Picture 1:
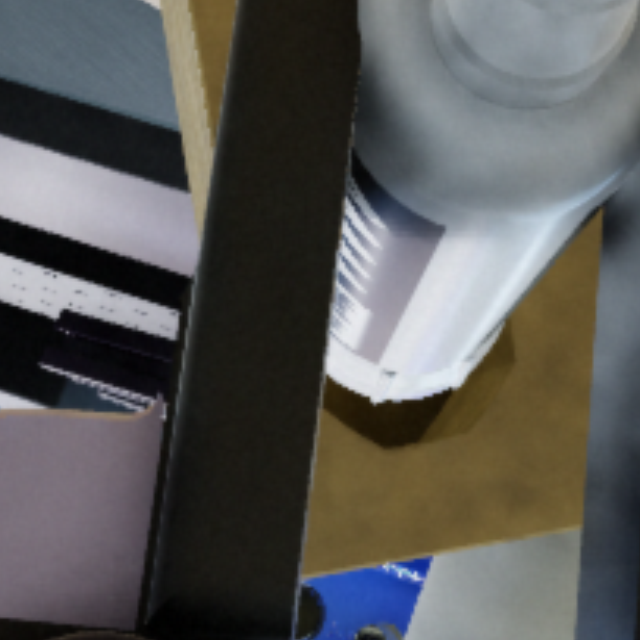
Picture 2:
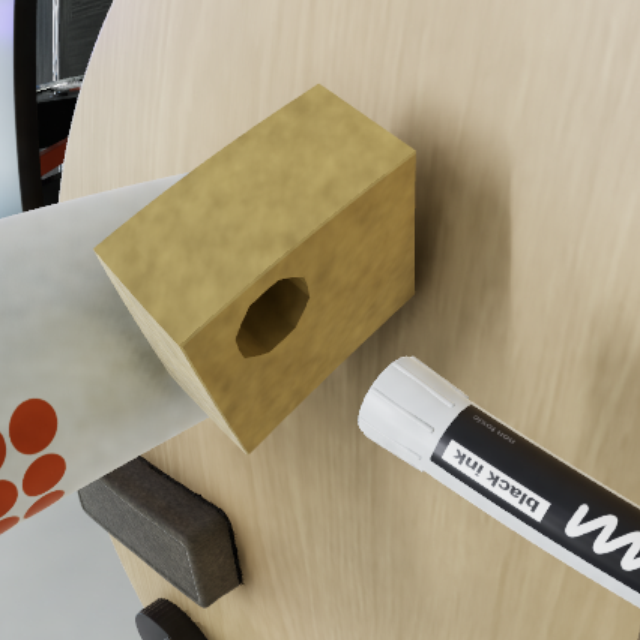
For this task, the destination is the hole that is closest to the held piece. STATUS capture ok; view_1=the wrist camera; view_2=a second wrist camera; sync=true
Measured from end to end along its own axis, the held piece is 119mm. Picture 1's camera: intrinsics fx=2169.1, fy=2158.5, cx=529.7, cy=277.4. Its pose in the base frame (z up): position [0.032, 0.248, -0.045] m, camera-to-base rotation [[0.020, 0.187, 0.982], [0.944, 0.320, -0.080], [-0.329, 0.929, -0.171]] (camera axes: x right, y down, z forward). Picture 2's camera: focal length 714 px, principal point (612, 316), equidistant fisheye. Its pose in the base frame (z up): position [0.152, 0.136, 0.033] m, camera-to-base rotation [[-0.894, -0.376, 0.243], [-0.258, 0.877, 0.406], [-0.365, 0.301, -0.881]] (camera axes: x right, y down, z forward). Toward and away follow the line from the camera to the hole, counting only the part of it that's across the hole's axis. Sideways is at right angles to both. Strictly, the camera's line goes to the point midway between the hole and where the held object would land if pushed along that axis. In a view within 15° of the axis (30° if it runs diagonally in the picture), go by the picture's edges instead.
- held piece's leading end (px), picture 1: (396, 296)
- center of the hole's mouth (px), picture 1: (407, 338)
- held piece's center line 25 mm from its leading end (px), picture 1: (418, 250)
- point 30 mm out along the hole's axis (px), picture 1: (457, 314)
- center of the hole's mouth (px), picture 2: (273, 317)
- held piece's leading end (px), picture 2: (386, 393)
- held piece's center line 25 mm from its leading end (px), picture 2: (481, 458)
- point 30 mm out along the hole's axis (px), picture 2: (362, 396)
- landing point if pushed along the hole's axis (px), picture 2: (275, 297)
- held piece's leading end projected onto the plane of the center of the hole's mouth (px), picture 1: (346, 328)
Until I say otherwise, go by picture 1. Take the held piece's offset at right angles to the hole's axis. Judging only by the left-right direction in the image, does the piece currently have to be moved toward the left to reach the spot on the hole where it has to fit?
No
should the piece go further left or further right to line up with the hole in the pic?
further right
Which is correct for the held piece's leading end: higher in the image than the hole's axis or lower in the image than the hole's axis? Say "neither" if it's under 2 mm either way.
neither
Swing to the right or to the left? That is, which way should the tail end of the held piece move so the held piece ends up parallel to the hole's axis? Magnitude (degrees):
right, 5°
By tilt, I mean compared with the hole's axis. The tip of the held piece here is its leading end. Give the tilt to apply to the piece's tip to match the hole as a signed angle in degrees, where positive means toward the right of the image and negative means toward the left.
-5°
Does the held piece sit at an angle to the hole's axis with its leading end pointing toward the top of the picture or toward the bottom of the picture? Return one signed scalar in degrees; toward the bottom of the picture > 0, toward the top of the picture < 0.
3
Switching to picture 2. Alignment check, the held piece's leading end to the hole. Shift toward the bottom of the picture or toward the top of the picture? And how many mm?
down, 3.8 mm
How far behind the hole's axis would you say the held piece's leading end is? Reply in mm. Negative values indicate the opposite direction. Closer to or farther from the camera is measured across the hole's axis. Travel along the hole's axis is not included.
-5.5
